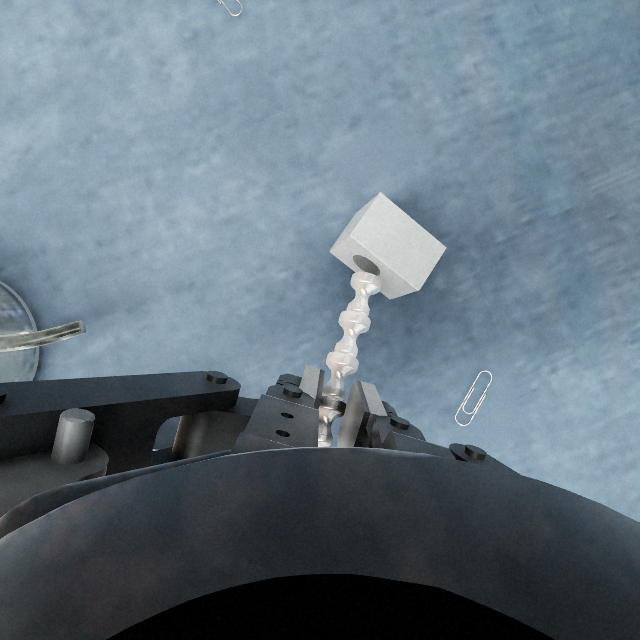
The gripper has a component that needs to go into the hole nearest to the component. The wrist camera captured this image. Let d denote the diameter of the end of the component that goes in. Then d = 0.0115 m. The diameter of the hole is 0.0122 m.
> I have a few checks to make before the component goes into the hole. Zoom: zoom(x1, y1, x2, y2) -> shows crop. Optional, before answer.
zoom(220, 200, 410, 390)
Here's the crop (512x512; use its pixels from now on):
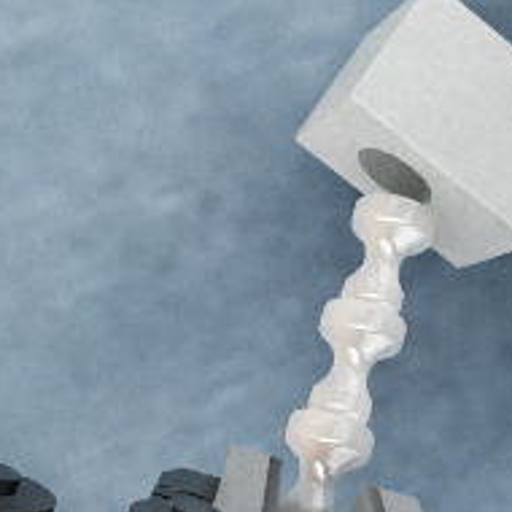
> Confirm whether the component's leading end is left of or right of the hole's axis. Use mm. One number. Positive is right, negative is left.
3.0
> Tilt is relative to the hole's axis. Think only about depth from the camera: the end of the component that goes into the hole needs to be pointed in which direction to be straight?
Toward the camera
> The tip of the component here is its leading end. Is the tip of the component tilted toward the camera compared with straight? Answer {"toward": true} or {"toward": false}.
{"toward": false}
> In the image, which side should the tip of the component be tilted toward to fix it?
Right
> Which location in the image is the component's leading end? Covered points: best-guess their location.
(397, 209)
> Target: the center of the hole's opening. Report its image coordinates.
(394, 176)
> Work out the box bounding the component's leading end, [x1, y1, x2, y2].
[358, 189, 437, 228]
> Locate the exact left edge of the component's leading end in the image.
(358, 196)
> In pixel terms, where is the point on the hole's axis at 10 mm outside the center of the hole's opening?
(356, 232)
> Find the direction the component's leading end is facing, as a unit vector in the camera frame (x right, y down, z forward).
[0.29, -0.91, 0.29]
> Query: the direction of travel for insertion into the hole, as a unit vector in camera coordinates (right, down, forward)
[0.55, -0.80, 0.24]
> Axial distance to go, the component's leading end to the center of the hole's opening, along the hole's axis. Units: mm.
3.4 mm
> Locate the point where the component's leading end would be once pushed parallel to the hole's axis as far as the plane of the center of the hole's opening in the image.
(410, 190)
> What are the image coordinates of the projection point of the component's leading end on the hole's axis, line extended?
(381, 195)
